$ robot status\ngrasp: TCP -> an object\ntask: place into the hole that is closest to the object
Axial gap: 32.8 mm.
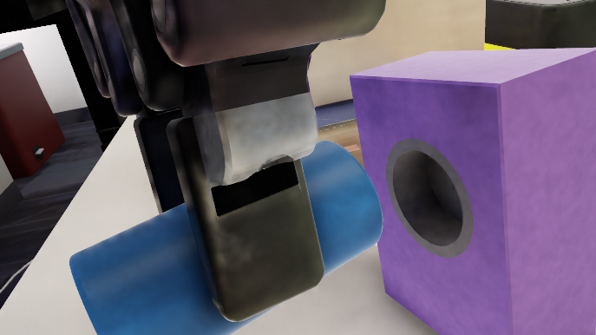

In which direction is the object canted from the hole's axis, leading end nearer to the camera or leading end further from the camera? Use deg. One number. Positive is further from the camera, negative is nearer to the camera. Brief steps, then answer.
If it were straight, the object would be seen about 65° from end-on
It's seen about 62° from end-on
Its rear end leans 65 - 62 = 3° nearer to the camera, so its leading end points further from the camera
So: 3
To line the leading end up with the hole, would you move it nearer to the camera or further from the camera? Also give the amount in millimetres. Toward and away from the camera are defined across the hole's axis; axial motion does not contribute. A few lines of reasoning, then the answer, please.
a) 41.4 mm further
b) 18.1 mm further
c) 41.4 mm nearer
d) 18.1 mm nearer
Leading end at [344, 193], hole at [424, 198]
Gap along the axis ≈ 32.8 mm
Pushed straight in, it lands at [444, 152]
Its miss has a component of 37.7 px nearer to the camera
Scale that way ≈ 2.08 px/mm
Offset = 37.7 / 2.08 = 18.1 mm
So: b
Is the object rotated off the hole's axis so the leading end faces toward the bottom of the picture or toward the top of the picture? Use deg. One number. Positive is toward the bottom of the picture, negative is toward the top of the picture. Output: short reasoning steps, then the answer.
Leading end at [344, 193]
50 mm back along its center line: [151, 296]
If it were straight, that would be at [142, 274]
The difference has a component of 24.1 px toward the bottom of the picture
At about 4.91 px/mm, that's 24.1 / 4.91 = 4.9 mm
Its rear end leans asin(4.9 / 50) = 6° that way, so its leading end points toward the top of the picture
So: -6
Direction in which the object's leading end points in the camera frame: [0.82, -0.40, 0.42]
